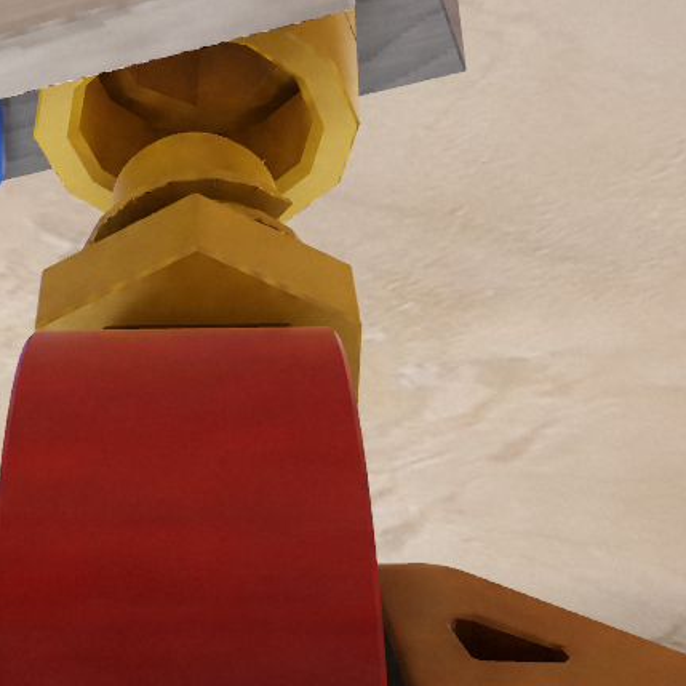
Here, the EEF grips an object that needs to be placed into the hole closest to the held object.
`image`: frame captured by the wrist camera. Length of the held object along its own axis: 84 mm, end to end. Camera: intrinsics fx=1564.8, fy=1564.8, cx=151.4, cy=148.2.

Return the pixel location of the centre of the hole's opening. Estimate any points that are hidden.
(194, 132)
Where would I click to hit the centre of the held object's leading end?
(194, 193)
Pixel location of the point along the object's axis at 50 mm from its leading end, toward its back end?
(203, 612)
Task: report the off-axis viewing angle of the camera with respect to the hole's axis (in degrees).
44°
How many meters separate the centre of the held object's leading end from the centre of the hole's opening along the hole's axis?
0.0042 m
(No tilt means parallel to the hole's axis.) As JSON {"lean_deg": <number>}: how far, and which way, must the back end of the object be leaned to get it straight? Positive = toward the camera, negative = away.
{"lean_deg": -14}
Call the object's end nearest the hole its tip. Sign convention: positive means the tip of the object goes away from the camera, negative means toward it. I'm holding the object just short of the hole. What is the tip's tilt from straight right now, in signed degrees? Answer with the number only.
14
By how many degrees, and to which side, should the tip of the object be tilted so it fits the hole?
2° to the right
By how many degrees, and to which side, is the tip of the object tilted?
2° to the left
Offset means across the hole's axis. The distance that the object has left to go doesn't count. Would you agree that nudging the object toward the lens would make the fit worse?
No
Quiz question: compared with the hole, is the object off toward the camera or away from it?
Away from it
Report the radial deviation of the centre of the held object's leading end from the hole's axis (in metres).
0.0038 m
